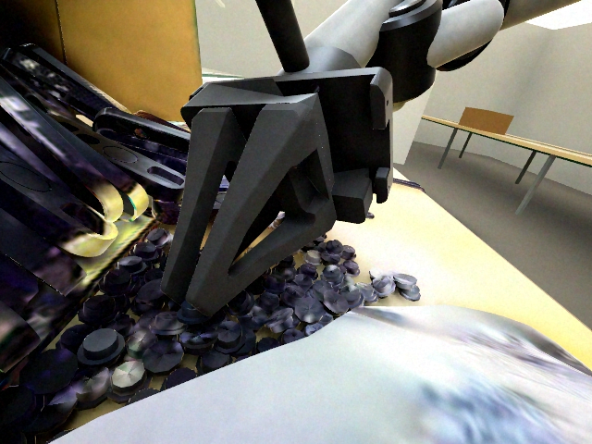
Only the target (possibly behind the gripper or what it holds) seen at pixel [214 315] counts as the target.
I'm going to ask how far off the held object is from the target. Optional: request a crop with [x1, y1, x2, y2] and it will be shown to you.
[130, 270, 240, 380]
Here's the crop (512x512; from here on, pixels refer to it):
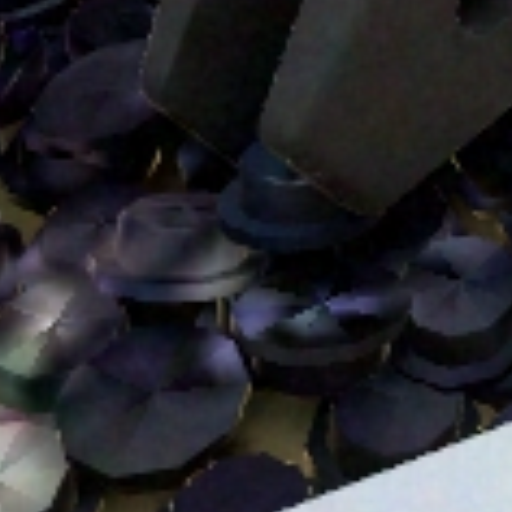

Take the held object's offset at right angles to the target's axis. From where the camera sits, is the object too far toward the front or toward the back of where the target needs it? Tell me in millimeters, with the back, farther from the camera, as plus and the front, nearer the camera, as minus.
-5 mm

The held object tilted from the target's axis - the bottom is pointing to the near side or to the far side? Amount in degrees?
near side, 17°

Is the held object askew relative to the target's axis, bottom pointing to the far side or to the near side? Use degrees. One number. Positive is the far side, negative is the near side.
-17

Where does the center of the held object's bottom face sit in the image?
(304, 208)

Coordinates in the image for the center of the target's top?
(394, 209)

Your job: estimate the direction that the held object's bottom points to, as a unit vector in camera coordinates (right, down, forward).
[-0.07, 0.98, 0.19]

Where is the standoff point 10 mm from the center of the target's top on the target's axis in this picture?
(402, 124)

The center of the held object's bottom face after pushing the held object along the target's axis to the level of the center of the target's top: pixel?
(301, 260)
